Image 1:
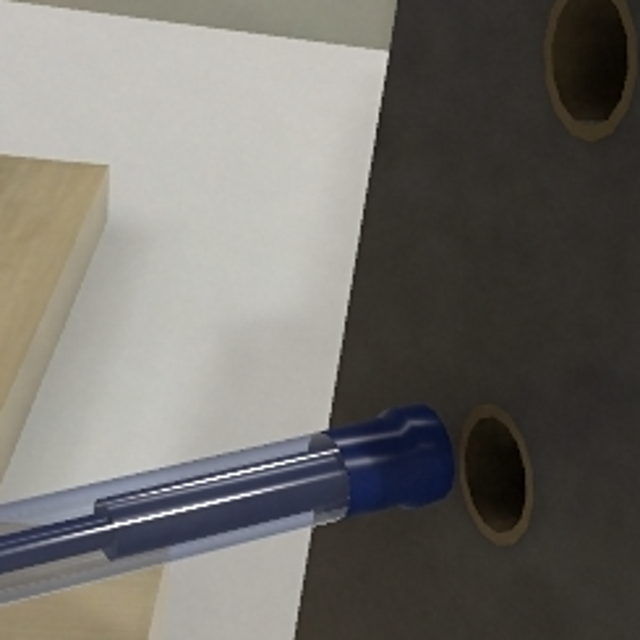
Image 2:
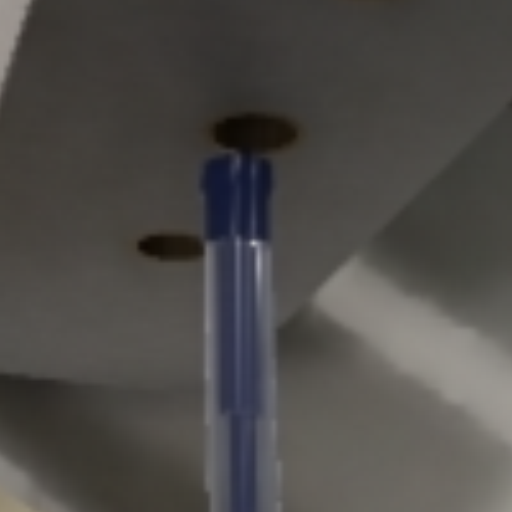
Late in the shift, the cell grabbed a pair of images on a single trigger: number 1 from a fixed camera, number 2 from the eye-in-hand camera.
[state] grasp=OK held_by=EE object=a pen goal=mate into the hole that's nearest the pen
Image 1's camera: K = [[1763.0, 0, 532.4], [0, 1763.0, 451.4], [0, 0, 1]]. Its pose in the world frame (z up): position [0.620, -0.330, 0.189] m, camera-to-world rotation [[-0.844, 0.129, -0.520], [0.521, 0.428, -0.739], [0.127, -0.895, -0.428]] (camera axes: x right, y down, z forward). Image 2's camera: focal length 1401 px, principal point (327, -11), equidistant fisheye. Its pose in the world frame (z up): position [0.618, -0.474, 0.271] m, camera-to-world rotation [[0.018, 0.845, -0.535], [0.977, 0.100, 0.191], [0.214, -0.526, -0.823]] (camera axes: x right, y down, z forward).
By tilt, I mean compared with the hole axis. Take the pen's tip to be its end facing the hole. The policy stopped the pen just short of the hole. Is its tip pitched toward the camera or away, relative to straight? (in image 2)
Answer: Its tip is pitched toward the camera.
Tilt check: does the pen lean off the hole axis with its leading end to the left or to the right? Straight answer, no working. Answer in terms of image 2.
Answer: Left
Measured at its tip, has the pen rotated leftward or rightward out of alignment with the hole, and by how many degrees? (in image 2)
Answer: Leftward, 2°
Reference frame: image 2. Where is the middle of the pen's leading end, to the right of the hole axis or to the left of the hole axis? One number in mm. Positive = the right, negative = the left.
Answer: -2
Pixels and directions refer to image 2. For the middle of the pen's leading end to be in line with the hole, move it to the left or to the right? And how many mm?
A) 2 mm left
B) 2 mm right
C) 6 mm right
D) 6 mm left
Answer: B
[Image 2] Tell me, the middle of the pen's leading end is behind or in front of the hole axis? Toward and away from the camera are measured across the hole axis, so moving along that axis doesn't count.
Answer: In front
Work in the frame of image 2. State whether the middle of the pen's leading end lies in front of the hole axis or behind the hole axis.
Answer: In front
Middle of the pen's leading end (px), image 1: (429, 452)
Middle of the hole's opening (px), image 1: (494, 474)
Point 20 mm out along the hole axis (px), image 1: (290, 507)
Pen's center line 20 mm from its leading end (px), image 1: (220, 502)
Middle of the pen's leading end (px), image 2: (236, 167)
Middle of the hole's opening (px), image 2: (253, 134)
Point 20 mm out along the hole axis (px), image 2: (253, 287)
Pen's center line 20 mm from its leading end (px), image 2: (239, 330)
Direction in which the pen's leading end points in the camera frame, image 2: [-0.04, -0.88, 0.47]
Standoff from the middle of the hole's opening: 6 mm
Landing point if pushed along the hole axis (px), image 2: (237, 125)
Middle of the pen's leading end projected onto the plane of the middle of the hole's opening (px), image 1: (484, 444)
